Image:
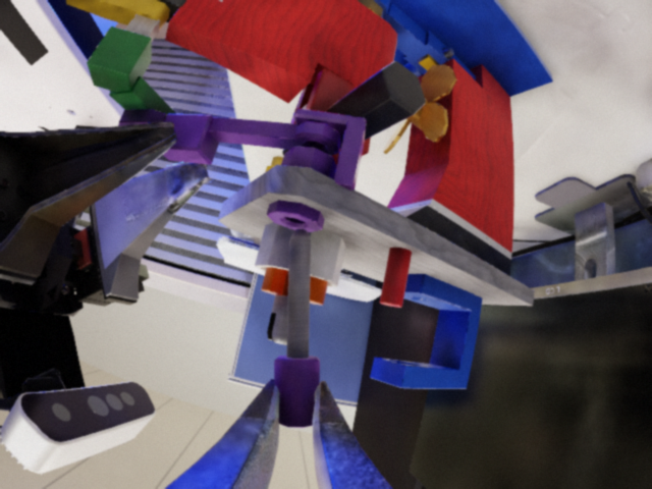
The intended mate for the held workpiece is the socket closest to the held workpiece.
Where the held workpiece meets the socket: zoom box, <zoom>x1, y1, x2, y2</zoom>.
<zoom>240, 190, 370, 320</zoom>
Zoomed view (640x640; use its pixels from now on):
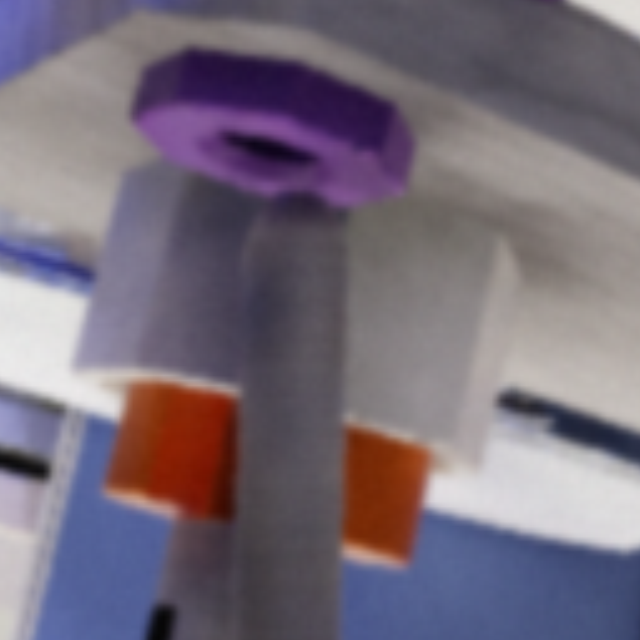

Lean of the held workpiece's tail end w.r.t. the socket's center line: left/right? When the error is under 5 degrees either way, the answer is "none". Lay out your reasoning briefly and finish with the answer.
Leading end at [298, 196]
20 mm back along its center line: [289, 496]
If it were straight, that would be at [226, 487]
The difference has a component of 63.3 px right
At about 15.46 px/mm, that's 63.3 / 15.46 = 4.1 mm
Its tail end leans asin(4.1 / 20) = 12° that way, so its leading end points left
Answer: Right

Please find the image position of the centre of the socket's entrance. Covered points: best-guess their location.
[266, 159]

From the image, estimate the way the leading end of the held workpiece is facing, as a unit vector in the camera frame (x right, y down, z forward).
[0.01, -0.98, 0.21]

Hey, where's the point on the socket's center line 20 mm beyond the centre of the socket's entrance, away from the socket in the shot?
[193, 445]

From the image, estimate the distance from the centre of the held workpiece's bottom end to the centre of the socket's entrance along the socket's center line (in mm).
2.2

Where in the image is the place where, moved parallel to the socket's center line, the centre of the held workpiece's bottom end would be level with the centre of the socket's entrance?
[306, 165]

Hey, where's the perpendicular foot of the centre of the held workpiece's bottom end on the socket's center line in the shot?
[258, 189]
